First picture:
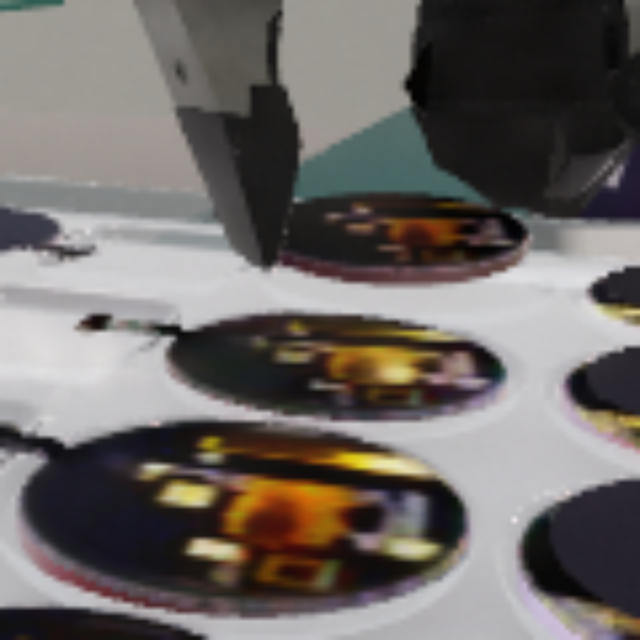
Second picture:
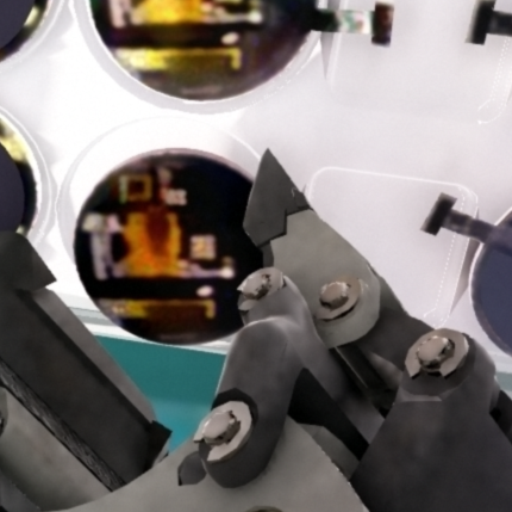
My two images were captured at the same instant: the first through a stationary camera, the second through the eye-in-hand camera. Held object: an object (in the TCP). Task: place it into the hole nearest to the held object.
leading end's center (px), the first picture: [391, 244]
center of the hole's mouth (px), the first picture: [403, 273]
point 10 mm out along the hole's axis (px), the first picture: [404, 215]
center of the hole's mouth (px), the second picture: [170, 221]
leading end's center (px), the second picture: [179, 246]
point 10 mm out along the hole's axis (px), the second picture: [166, 245]
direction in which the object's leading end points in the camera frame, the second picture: [0.09, -0.32, 0.94]
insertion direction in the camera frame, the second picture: [0.11, -0.40, 0.91]
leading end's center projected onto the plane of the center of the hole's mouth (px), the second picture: [180, 236]
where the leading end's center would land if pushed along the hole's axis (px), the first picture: [391, 267]

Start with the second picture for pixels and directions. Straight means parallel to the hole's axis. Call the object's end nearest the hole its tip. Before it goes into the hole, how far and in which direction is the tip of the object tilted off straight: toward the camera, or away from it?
5.2° away from the camera

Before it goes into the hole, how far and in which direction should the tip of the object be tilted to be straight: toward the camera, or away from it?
5.2° toward the camera

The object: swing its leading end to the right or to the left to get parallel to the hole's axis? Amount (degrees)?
0.3 deg right

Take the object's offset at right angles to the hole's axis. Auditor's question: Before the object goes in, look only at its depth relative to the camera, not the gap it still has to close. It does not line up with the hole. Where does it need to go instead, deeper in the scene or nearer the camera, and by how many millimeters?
Nearer the camera, 3.3 mm

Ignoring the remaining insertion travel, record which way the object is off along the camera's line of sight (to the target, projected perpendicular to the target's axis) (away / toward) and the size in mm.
Away, 3.3 mm

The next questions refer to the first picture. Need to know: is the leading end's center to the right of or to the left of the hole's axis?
left

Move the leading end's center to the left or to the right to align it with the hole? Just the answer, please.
right

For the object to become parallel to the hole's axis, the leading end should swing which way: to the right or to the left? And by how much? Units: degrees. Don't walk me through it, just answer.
1.3 deg left
